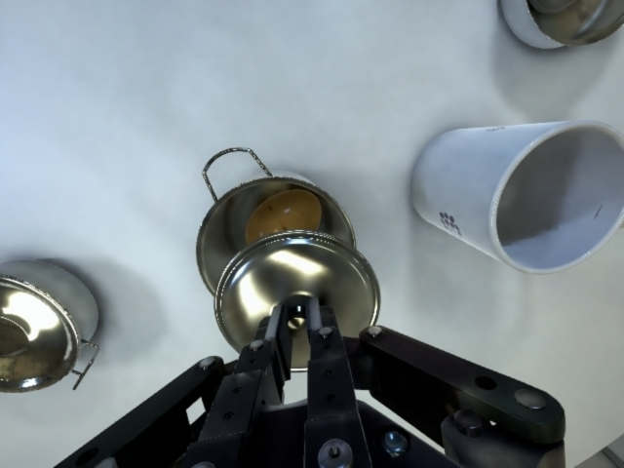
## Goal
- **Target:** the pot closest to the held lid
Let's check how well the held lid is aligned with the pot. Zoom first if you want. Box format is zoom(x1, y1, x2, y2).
zoom(130, 130, 450, 450)
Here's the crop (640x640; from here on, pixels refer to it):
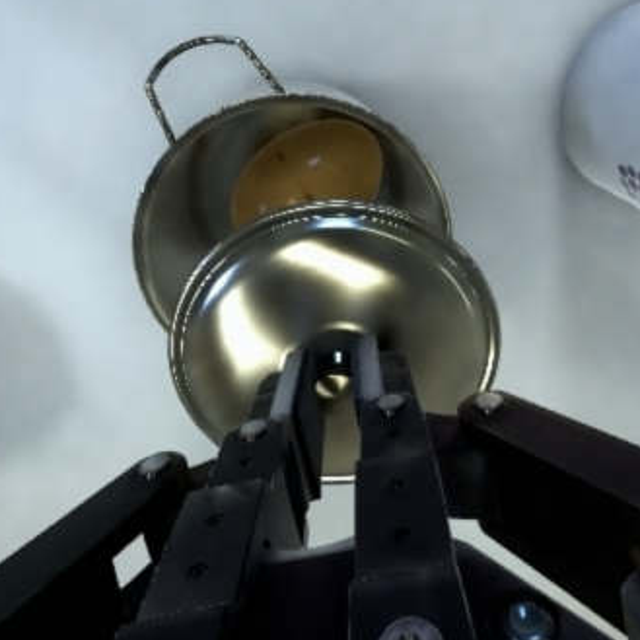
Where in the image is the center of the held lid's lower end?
(337, 355)
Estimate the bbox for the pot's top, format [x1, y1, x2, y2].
[131, 94, 451, 388]
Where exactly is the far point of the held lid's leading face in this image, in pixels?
(345, 482)
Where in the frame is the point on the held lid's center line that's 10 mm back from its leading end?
(338, 376)
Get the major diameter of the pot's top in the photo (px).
321
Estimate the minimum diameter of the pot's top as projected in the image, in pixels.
294
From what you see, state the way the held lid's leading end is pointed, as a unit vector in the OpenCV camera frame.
[-0.06, -0.34, 0.94]
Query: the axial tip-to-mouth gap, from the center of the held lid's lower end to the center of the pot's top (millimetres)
14.0
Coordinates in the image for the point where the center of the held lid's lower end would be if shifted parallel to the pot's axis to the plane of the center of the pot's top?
(334, 330)
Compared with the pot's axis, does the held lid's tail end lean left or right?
Left
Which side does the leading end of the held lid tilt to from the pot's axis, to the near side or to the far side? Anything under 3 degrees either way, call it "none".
none
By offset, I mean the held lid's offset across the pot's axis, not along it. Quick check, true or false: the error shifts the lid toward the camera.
False
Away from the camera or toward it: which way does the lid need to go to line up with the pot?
toward
